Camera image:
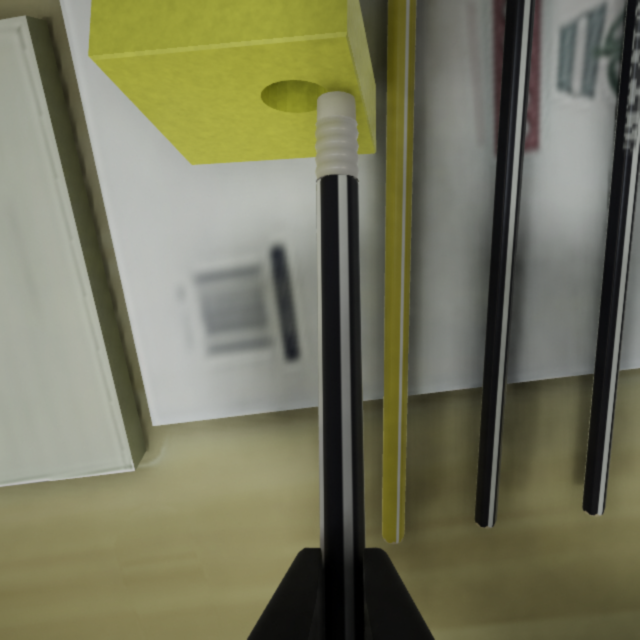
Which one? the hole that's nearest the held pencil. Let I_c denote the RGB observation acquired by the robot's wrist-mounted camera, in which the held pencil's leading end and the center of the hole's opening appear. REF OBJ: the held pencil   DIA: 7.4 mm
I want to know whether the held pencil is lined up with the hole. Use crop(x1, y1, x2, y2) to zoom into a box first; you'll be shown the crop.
crop(220, 20, 480, 280)
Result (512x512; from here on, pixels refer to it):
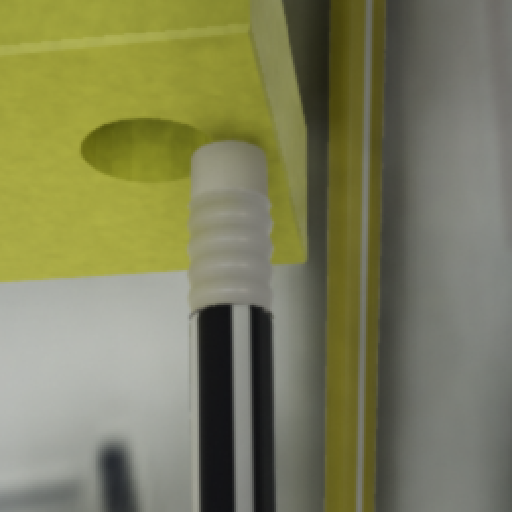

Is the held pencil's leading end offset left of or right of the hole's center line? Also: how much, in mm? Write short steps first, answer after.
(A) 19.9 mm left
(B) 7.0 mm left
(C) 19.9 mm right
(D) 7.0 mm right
Leading end at [228, 151], hole at [148, 152]
Gap along the axis ≈ 0.3 mm
Pushed straight in, it lands at [228, 148]
Its miss has a component of 80.0 px right
Scale that way ≈ 11.38 px/mm
Offset = 80.0 / 11.38 = 7.0 mm
Answer: D
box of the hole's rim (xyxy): [80, 118, 216, 182]
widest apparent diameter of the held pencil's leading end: 76 px
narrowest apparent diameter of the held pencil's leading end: 35 px
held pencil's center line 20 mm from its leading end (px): [231, 372]
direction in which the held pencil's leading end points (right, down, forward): [-0.01, -0.99, 0.15]
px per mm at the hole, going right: 11.4
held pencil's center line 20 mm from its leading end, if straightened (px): [228, 371]
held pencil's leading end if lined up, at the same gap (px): [148, 155]
